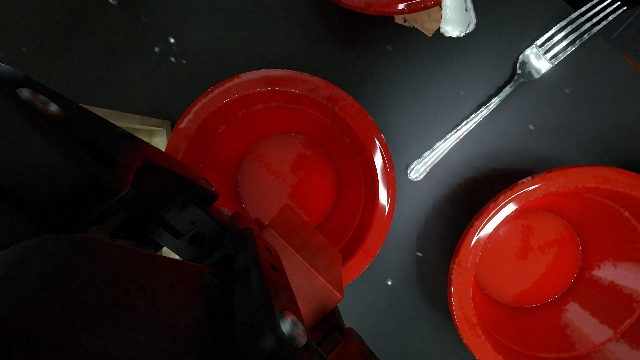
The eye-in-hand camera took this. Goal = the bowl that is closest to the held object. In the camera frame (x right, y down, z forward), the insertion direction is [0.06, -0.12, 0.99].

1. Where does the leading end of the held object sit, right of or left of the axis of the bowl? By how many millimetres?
Right, 16.5 mm

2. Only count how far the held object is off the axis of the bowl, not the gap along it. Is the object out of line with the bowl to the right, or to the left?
right

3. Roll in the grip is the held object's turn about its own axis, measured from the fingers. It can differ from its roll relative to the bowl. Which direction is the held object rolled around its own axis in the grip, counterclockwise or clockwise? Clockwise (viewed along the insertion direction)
Counterclockwise

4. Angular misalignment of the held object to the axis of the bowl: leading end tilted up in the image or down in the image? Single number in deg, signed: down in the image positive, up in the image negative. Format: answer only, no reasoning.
0.0

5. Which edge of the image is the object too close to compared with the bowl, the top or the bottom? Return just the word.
bottom

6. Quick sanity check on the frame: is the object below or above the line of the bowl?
Below

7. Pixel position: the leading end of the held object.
x=289, y=253

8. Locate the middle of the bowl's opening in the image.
x=274, y=194

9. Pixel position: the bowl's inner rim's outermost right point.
x=376, y=195

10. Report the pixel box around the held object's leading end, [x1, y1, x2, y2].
[238, 201, 342, 302]

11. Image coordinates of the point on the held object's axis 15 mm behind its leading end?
x=284, y=264

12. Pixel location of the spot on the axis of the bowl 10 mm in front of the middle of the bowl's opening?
x=270, y=196

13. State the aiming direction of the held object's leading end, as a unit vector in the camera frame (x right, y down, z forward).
[0.06, -0.12, 0.99]

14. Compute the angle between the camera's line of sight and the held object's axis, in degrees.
25.3°

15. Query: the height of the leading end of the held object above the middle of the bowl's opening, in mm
31.0 mm

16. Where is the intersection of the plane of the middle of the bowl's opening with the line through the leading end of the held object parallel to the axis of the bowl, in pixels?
x=297, y=235
